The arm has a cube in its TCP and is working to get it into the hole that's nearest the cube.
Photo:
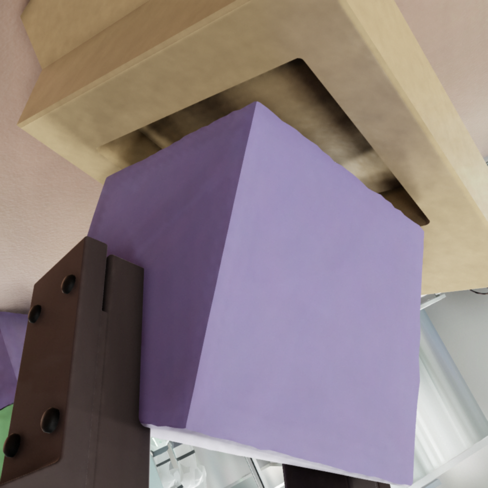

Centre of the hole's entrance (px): (265,187)
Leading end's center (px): (262,201)
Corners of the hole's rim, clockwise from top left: (93,148), (301,56), (432,224), (245,260)
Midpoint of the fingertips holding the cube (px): (221,313)
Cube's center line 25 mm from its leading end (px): (243,294)
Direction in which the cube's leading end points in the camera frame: [0.19, -0.90, 0.38]
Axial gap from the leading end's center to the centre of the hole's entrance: 4.8 mm
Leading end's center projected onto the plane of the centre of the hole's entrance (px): (265,186)
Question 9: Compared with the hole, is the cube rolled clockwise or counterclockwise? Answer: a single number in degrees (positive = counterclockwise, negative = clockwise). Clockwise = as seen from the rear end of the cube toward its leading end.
8.4
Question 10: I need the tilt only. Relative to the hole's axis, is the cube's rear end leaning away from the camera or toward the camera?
Away
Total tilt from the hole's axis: 5.1°
